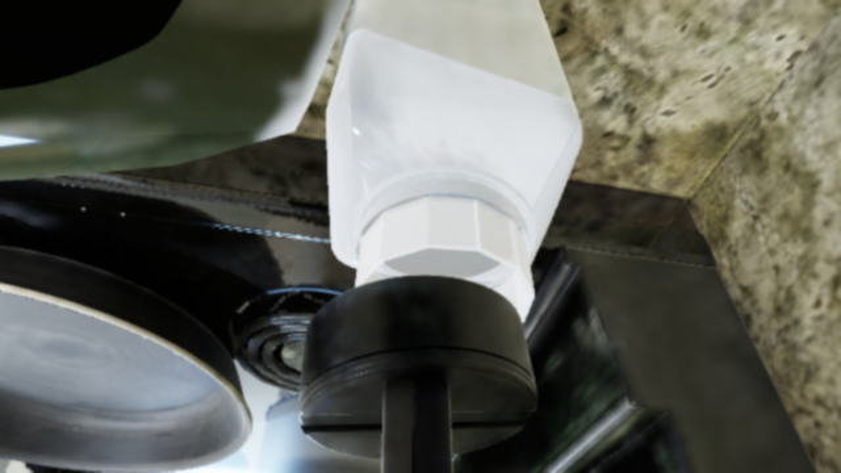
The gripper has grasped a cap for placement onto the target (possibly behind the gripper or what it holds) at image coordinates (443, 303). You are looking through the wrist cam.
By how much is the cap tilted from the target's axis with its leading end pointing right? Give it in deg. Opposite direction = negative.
-5
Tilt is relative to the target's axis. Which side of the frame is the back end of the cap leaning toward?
Right
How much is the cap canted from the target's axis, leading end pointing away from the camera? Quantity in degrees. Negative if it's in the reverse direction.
-1
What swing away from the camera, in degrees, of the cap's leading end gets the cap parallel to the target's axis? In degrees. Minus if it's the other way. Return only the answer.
1
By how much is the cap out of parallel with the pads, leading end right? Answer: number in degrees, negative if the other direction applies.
-2
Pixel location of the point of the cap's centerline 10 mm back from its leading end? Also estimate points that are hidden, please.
[416, 374]
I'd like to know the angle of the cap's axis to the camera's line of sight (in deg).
60
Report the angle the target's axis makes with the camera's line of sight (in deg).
55
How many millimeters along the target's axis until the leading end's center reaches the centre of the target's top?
11 mm
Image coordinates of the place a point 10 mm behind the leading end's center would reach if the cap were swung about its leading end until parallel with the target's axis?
[413, 374]
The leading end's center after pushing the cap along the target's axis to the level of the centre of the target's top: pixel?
[415, 303]
